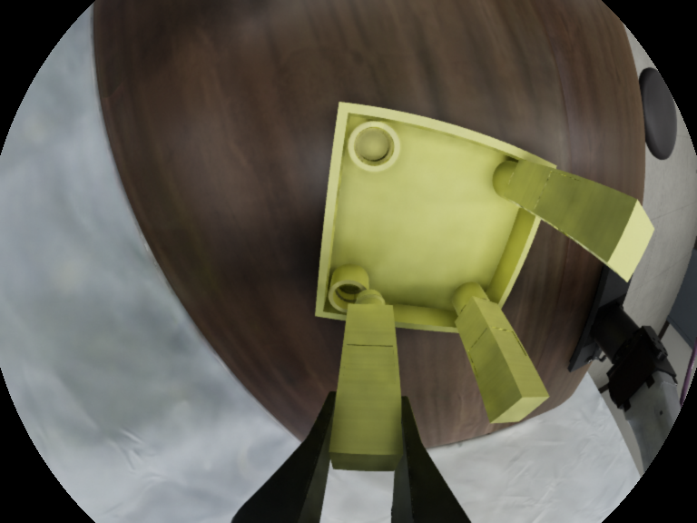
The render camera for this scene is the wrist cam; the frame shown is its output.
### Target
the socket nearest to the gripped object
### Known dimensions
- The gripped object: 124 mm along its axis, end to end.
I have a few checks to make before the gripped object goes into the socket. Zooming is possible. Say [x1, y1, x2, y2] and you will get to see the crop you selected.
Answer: [300, 260, 430, 390]
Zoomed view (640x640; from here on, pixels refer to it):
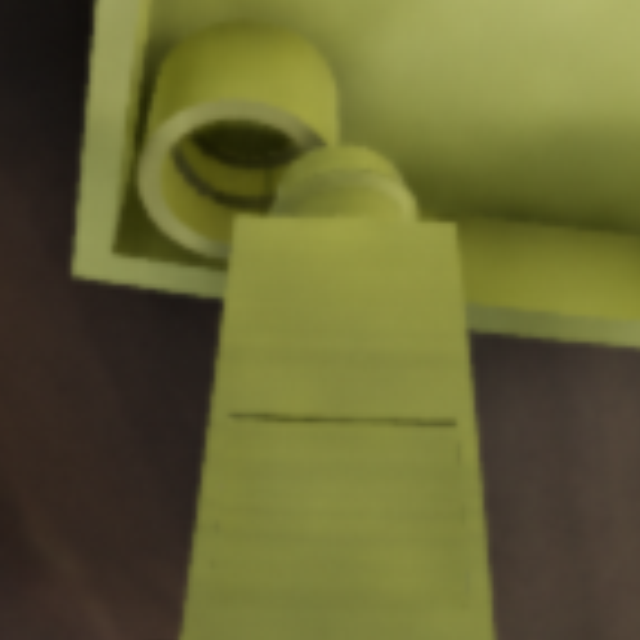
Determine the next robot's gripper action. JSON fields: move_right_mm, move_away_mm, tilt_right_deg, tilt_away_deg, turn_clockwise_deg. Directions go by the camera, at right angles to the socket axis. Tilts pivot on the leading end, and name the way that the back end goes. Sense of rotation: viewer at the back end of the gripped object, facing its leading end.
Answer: {"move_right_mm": -16.4, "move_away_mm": -1.1, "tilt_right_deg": 1, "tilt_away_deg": 0, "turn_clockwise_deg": 0}
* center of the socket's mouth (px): x=237, y=183
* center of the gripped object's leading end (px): x=340, y=195
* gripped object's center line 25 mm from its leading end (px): x=339, y=299
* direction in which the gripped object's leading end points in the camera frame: [0.08, -0.47, 0.88]
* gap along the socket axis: 0.7 mm
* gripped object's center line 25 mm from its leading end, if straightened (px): x=342, y=299
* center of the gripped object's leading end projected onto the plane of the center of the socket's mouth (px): x=340, y=193
